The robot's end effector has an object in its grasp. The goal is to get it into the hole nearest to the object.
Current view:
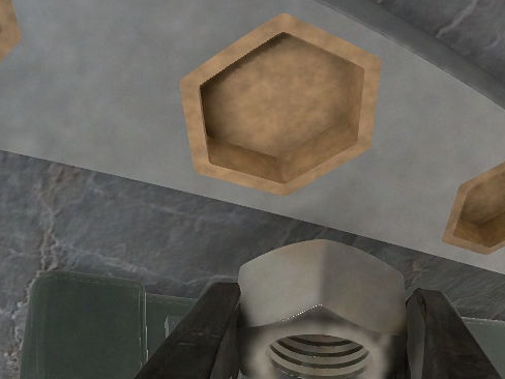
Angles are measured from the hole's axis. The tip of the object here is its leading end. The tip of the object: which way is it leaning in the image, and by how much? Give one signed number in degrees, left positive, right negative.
-16°
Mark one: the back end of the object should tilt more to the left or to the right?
right
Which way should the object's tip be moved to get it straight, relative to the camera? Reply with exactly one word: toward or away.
toward
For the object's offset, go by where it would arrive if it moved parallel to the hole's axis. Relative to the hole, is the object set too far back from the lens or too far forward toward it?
Too far back from the lens, 18 mm.
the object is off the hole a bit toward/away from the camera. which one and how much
away, 18 mm
